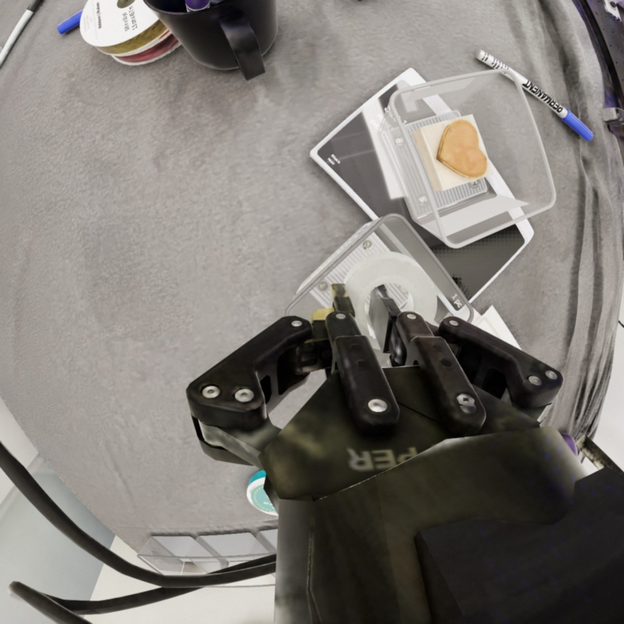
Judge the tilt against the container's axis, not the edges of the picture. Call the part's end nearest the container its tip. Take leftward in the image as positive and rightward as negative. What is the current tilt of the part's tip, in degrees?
-10°
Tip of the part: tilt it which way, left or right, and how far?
10° to the left
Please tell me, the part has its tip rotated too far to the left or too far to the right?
Too far to the right.
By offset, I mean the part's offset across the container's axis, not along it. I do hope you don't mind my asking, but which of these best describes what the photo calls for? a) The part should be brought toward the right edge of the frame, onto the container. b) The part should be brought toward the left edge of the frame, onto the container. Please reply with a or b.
a
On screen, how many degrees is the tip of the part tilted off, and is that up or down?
3°, up
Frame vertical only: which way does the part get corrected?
Toward the bottom
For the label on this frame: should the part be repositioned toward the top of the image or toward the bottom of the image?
Bottom
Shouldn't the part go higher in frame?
No
